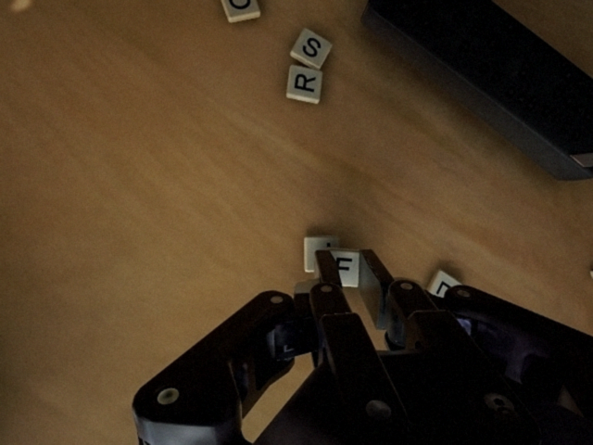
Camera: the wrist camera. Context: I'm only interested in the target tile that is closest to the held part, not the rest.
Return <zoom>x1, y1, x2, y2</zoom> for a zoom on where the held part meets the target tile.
<zoom>280, 210, 390, 320</zoom>
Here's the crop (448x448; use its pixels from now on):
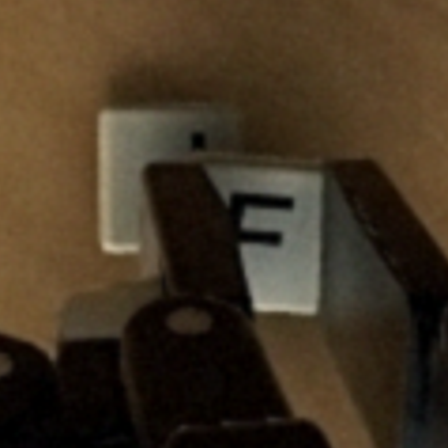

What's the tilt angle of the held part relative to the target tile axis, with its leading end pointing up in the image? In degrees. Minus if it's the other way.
20

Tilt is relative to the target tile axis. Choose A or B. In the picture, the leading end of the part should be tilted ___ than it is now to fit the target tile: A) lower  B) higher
A

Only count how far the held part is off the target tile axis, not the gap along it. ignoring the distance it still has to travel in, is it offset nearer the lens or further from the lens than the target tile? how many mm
further from the lens, 7 mm

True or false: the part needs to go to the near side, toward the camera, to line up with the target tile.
True

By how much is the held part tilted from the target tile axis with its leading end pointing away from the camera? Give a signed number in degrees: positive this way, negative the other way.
9

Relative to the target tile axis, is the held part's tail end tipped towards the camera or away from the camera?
towards

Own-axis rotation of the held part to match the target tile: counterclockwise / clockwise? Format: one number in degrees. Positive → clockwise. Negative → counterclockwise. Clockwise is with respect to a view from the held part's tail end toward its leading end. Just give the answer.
-5

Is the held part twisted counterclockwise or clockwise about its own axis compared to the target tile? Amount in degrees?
5 deg clockwise
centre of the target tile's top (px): [175, 176]
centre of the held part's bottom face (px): [251, 226]
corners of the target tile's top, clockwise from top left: [102, 102], [243, 102], [248, 250], [104, 252]
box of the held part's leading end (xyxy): [166, 146, 337, 303]
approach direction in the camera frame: [-0.19, 0.13, 0.97]
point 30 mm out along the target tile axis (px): [249, 165]
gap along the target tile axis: 7 mm
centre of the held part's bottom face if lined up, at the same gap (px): [190, 174]
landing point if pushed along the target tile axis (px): [233, 226]
